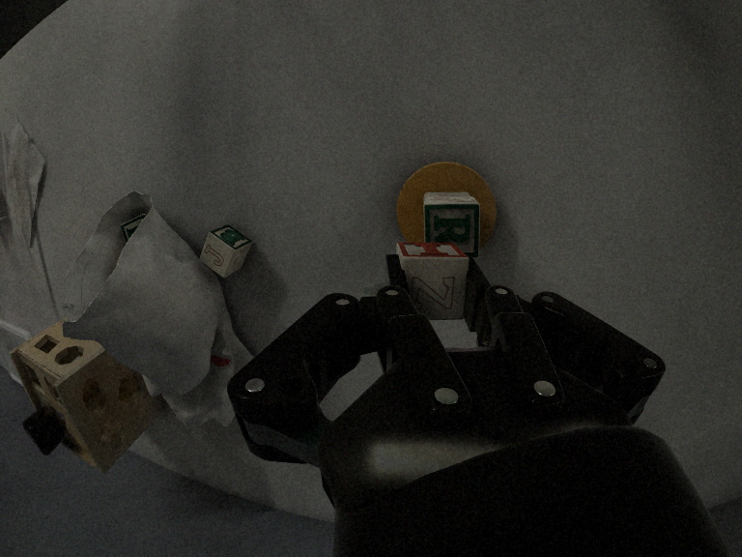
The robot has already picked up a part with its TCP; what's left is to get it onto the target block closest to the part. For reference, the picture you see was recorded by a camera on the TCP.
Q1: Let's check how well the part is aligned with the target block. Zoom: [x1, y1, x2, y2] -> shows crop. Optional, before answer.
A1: [320, 170, 510, 360]
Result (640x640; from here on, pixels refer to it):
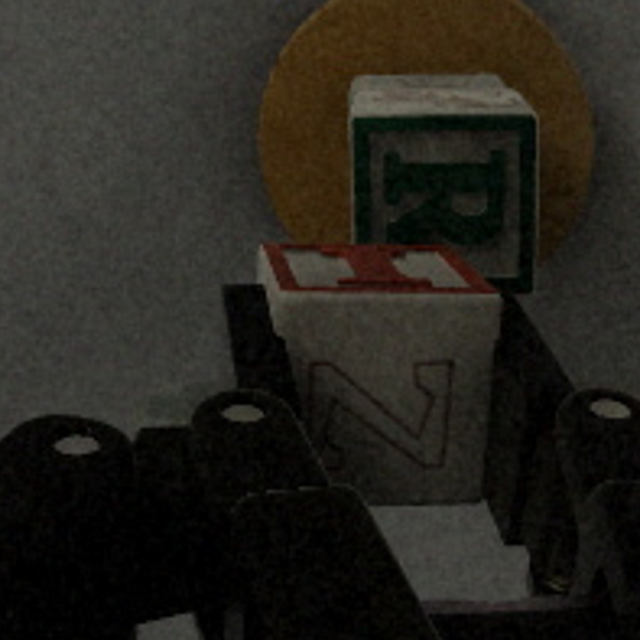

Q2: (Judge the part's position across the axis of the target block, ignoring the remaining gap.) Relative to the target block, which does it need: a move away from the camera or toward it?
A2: toward

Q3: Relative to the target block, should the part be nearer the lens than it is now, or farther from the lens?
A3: Nearer

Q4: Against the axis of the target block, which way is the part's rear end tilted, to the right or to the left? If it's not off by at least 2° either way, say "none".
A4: right

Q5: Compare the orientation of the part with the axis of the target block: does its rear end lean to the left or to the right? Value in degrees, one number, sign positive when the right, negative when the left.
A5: 11

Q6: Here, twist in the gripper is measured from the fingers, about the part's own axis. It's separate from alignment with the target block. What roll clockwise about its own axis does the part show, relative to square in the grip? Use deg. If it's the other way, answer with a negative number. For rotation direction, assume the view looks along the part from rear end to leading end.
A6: 0

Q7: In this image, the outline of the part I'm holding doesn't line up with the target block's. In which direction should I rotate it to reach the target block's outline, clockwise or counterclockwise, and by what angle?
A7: Counterclockwise, 4°.
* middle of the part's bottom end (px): (351, 338)
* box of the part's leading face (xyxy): [253, 241, 451, 429]
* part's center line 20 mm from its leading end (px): (373, 379)
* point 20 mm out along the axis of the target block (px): (451, 236)
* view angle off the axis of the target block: 13°

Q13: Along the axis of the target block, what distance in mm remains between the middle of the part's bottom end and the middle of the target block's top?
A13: Unclear from nearly end-on: roughly 0 to 14 mm. A side view would help.
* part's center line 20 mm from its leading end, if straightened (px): (346, 383)
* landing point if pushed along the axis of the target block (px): (353, 318)
